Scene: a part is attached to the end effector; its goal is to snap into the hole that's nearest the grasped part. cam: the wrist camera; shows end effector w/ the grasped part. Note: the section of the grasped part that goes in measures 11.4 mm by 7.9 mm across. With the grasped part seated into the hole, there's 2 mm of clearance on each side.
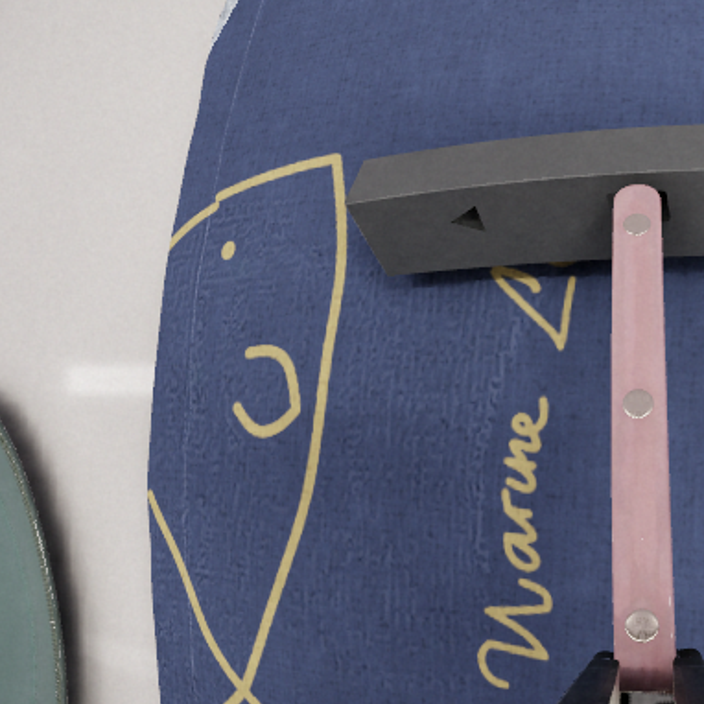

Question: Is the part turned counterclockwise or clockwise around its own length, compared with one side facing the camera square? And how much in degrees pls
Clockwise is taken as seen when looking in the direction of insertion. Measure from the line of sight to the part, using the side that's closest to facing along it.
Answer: Counterclockwise, 3 deg
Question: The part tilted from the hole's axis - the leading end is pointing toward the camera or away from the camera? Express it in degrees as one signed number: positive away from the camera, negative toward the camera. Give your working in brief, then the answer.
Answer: Leading end at (637, 192)
50 mm back along its center line: (638, 372)
If it were straight, that would be at (617, 356)
The difference has a component of 16.2 px away from the camera
At about 2.63 px/mm, that's 16.2 / 2.63 = 6.2 mm
Its tail end leans asin(6.2 / 50) = 7° that way, so its leading end points toward the camera
Answer: -7
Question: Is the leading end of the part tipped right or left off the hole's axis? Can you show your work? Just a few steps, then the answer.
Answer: Leading end at (637, 192)
50 mm back along its center line: (638, 372)
If it were straight, that would be at (617, 356)
The difference has a component of 22.9 px right
At about 4.73 px/mm, that's 22.9 / 4.73 = 4.8 mm
Its tail end leans asin(4.8 / 50) = 6° that way, so its leading end points left
Answer: Left
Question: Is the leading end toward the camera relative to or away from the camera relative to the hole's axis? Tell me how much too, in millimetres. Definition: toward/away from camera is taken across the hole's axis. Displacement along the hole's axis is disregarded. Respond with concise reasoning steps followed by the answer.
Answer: Leading end at (637, 192), hole at (638, 207)
Gap along the axis ≈ 3.1 mm
Pushed straight in, it lands at (638, 184)
Its miss has a component of 22.9 px toward the camera
Scale that way ≈ 2.82 px/mm
Offset = 22.9 / 2.82 = 8.1 mm
Answer: Toward, 8.1 mm
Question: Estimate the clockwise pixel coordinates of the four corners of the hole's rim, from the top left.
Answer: (605, 192), (665, 189), (670, 222), (613, 225)
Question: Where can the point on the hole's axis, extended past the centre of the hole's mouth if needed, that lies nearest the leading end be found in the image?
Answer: (637, 215)
